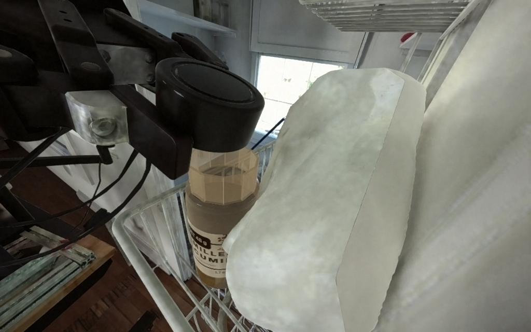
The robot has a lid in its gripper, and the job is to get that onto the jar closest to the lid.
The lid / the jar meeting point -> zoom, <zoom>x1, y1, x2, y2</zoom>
<zoom>110, 50, 290, 230</zoom>
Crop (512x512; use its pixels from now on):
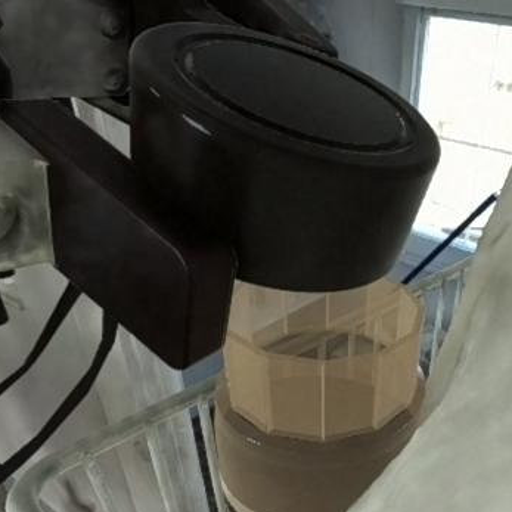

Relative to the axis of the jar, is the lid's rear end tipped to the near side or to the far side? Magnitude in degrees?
12.1 degrees to the near side

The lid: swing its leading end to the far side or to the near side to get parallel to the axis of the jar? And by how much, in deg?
12.1 degrees to the near side

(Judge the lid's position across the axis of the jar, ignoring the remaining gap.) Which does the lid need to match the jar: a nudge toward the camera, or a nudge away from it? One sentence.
It needs a nudge toward the camera.

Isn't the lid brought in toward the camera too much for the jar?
No
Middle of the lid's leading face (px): (281, 208)
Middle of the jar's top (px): (324, 304)
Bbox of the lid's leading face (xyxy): [131, 140, 402, 293]
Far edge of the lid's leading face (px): (288, 151)
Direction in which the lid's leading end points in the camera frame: [-0.38, 0.70, 0.61]
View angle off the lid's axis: 58.7 degrees
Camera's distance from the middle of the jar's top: 9.5 cm
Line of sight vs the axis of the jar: 59.9 degrees
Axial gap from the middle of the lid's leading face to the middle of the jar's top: 17.3 mm
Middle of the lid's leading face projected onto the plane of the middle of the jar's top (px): (286, 296)
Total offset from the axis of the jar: 7.8 mm
